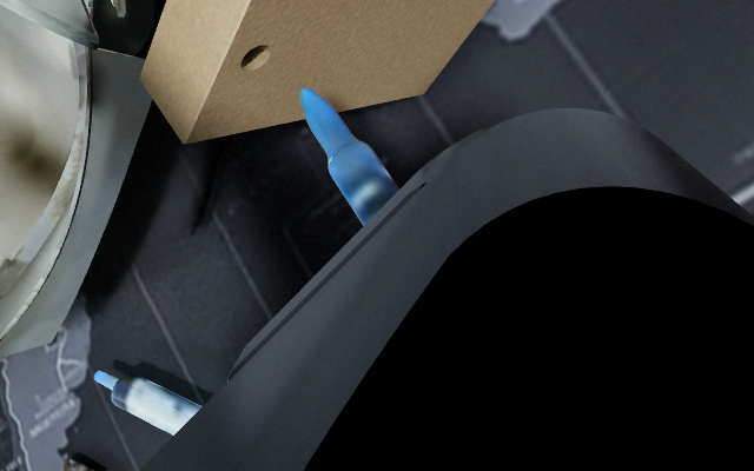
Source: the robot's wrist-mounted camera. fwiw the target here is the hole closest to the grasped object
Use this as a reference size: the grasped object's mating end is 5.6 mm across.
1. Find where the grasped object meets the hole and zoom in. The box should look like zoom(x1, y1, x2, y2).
zoom(170, 0, 480, 310)
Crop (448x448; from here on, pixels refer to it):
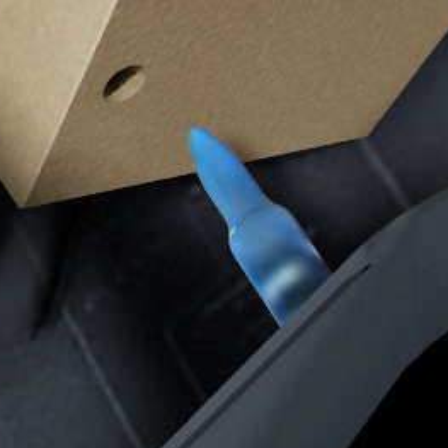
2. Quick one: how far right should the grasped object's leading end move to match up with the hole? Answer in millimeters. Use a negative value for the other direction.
-3.3
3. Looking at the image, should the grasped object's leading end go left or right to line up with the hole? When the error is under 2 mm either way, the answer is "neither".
left
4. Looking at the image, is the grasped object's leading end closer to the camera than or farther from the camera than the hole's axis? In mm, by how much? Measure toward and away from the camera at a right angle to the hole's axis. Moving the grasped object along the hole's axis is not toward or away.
closer, 2.9 mm
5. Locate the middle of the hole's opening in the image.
(124, 84)
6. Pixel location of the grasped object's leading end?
(192, 130)
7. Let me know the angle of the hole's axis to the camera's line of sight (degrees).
59.0°
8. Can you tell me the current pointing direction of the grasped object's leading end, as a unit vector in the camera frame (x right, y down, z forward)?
[-0.57, -0.79, 0.23]
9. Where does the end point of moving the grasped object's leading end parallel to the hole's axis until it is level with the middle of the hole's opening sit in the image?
(138, 57)
